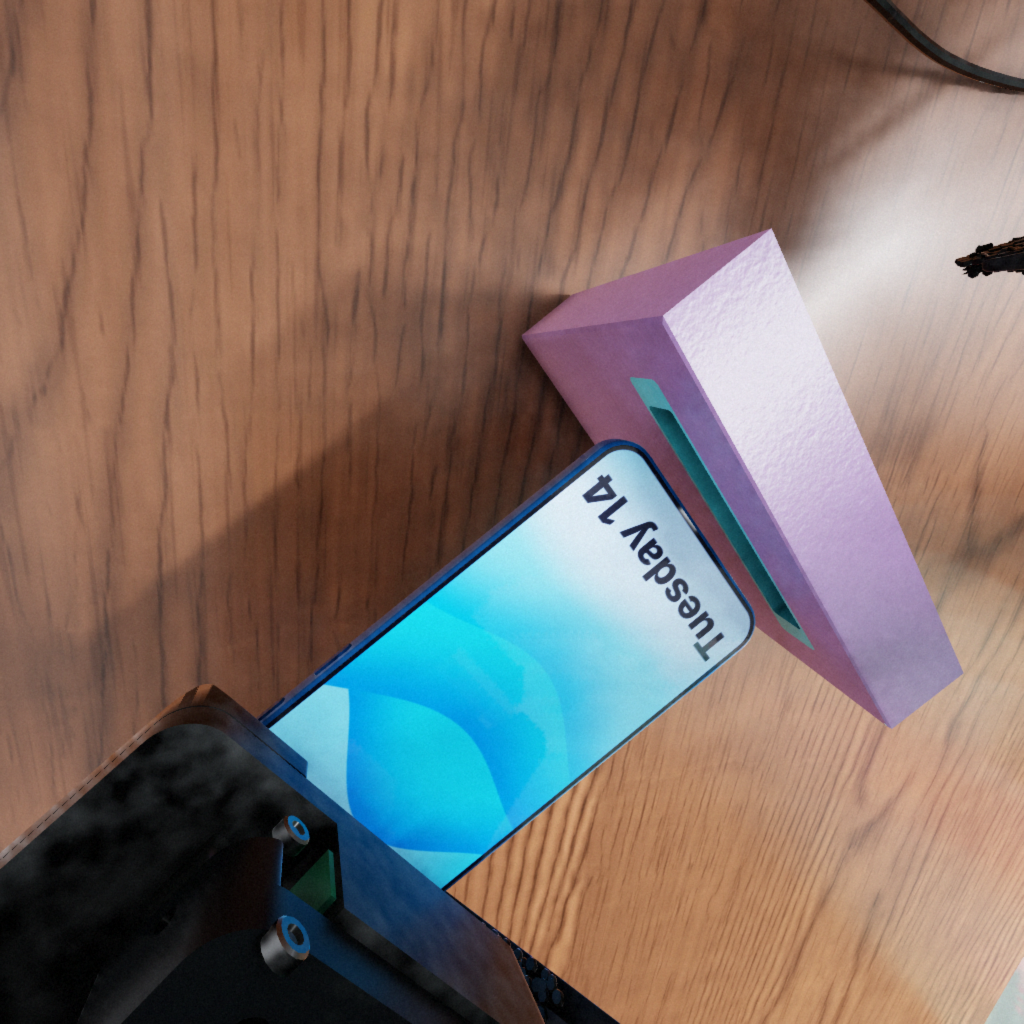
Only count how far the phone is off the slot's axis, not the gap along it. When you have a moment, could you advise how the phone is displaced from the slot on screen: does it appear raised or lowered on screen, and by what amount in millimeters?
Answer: Raised, 3.9 mm
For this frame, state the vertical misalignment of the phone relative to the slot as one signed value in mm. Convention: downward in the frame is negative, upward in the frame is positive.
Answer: +3.9 mm
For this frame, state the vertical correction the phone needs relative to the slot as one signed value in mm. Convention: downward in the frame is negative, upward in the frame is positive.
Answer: -3.9 mm
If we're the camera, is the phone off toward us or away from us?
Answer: away from us
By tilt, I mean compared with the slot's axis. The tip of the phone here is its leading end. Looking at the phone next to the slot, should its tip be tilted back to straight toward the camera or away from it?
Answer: Its tip should be tilted back toward the camera.
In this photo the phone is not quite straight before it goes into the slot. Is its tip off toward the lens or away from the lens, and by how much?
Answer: Away from the lens, 1.6°
